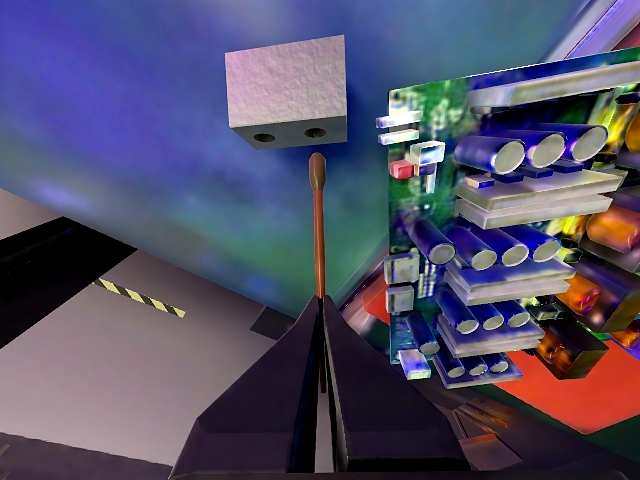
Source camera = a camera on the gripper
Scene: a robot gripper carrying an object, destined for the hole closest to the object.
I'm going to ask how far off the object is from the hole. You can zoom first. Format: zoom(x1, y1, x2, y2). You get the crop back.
zoom(250, 110, 380, 240)
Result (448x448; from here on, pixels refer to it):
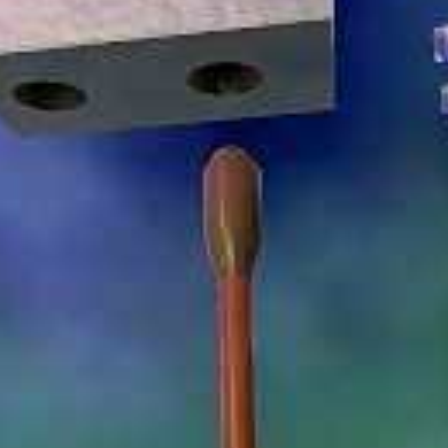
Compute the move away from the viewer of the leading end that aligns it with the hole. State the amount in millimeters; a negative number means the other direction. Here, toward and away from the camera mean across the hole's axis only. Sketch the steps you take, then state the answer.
Leading end at x=231, y=154, hole at x=224, y=79
Gap along the axis ≈ 12.4 mm
Pushed straight in, it lands at x=228, y=72
Its miss has a component of 6.6 px toward the viewer
Scale that way ≈ 2.81 px/mm
Offset = 6.6 / 2.81 = 2.3 mm
Final answer: 2.3
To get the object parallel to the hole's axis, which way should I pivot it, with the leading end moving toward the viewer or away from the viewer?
Toward
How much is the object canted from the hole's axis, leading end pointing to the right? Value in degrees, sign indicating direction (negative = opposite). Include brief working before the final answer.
Leading end at x=231, y=154
30 mm back along its center line: x=236, y=343
If it were straight, that would be at x=239, y=348
The difference has a component of 2.8 px to the left
At about 6.5 px/mm, that's 2.8 / 6.5 = 0.4 mm
Its rear end leans asin(0.4 / 30) = 1° that way, so its leading end points to the right
Final answer: 1
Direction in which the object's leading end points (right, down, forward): [-0.03, -0.99, 0.12]
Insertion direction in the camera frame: [-0.04, -1.00, -0.05]
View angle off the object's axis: 62°
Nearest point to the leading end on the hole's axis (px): x=228, y=159
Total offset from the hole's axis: 2.4 mm
